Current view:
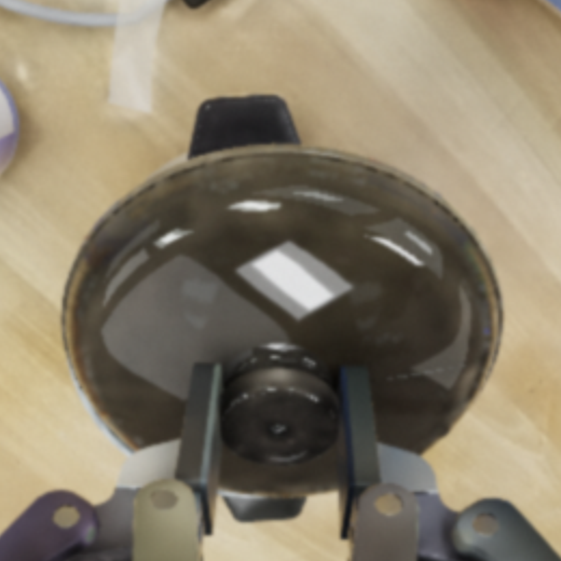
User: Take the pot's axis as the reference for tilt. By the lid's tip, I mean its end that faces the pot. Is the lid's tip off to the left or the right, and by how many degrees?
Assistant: The right, 6.1°

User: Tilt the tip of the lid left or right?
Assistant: Left

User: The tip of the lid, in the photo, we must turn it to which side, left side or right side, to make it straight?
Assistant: left

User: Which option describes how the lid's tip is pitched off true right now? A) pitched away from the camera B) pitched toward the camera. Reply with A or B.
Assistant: B

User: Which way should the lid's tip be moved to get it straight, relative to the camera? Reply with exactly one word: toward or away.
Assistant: away

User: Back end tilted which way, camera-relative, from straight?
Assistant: Away from the camera.

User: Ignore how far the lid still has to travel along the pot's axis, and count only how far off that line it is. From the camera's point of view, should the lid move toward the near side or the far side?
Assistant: Toward the far side.

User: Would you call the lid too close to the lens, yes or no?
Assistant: Yes

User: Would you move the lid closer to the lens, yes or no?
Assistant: No

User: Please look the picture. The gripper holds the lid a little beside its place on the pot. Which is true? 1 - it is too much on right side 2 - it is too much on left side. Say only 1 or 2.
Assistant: 1

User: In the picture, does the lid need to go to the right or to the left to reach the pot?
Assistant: It needs to go to the left.

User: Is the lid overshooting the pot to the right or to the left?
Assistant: right
